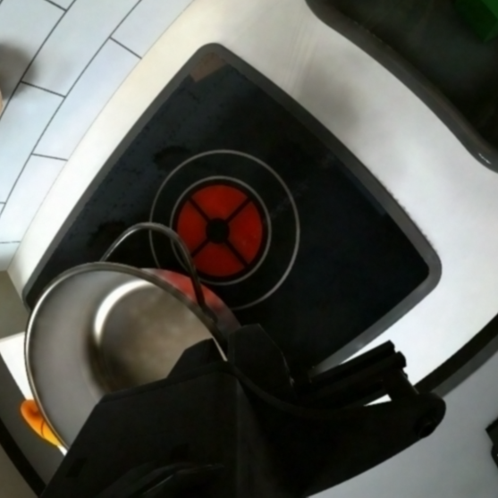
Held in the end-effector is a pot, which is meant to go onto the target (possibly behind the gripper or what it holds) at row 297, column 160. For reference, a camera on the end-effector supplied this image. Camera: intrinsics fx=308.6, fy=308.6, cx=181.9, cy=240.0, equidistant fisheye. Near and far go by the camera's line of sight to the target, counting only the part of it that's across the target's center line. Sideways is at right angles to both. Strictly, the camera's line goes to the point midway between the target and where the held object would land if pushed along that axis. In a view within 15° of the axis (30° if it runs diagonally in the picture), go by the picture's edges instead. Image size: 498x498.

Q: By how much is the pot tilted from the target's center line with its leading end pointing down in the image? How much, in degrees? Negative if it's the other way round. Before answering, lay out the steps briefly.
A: Leading end at x=163, y=359
30 mm back along its center line: x=137, y=378
If it were straight, that would be at x=132, y=380
The difference has a component of 0.0 px up in the image
At about 1.93 px/mm, that's 0.0 / 1.93 = 0.0 mm
Its tail end leans asin(0.0 / 30) = 0° that way
Answer: 0
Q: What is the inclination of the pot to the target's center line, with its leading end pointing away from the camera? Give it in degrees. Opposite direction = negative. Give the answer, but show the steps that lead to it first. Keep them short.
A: If it were straight, the pot would be seen about 40° from end-on
It's seen about 34° from end-on
Its tail end leans 40 - 34 = 6° closer to the camera, so its leading end points farther from the camera
Answer: 6
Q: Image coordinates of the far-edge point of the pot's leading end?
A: x=108, y=384
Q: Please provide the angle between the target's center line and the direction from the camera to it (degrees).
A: 35
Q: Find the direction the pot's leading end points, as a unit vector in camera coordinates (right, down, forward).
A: [0.38, 0.00, 0.92]
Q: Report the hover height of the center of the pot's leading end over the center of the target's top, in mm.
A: 18.3
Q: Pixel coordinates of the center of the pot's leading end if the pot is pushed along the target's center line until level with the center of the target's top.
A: x=178, y=348
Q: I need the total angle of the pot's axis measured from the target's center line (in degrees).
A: 7
